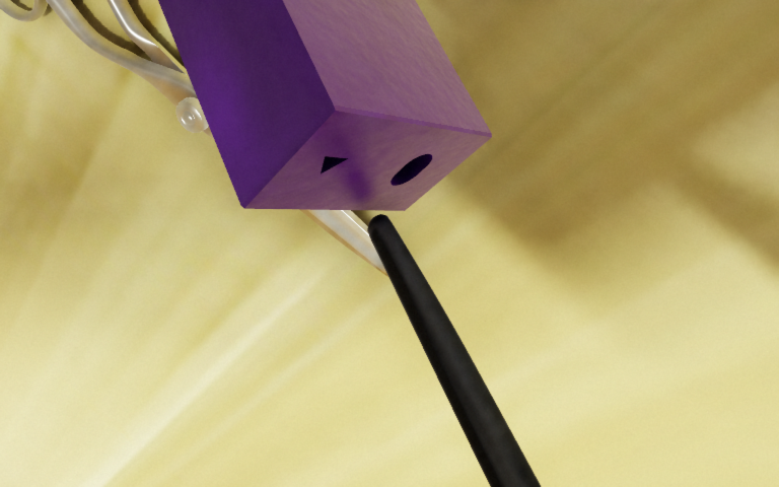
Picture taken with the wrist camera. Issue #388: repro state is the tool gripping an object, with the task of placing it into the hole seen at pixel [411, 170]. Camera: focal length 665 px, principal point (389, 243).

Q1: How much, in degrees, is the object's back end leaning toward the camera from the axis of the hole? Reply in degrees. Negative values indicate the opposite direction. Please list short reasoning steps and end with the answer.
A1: Leading end at (374, 218)
30 mm back along its center line: (470, 401)
If it were straight, that would be at (463, 405)
The difference has a component of 0.8 px toward the camera
At about 0.59 px/mm, that's 0.8 / 0.59 = 1.4 mm
Its back end leans asin(1.4 / 30) = 3° that way, so its leading end points away from the camera
Answer: 3
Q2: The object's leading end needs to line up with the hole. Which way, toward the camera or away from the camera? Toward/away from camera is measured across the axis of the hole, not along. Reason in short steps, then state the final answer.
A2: Leading end at (374, 218), hole at (411, 170)
Gap along the axis ≈ 1.7 mm
Pushed straight in, it lands at (369, 208)
Its miss has a component of 15.7 px away from the camera
Scale that way ≈ 2.69 px/mm
Offset = 15.7 / 2.69 = 5.8 mm
Answer: toward
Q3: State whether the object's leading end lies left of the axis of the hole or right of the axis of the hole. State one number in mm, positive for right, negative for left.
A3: -7.9
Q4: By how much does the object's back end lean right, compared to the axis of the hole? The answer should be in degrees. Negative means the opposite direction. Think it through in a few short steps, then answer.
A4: Leading end at (374, 218)
30 mm back along its center line: (470, 401)
If it were straight, that would be at (463, 405)
The difference has a component of 8.8 px right
At about 7.48 px/mm, that's 8.8 / 7.48 = 1.2 mm
Its back end leans asin(1.2 / 30) = 2° that way, so its leading end points left
Answer: 2
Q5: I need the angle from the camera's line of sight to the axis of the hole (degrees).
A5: 66°
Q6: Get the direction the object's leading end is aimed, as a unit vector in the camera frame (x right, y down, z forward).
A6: [-0.44, -0.82, 0.37]
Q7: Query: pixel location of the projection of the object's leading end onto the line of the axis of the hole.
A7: (416, 180)
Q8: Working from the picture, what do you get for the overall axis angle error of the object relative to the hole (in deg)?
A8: 3°
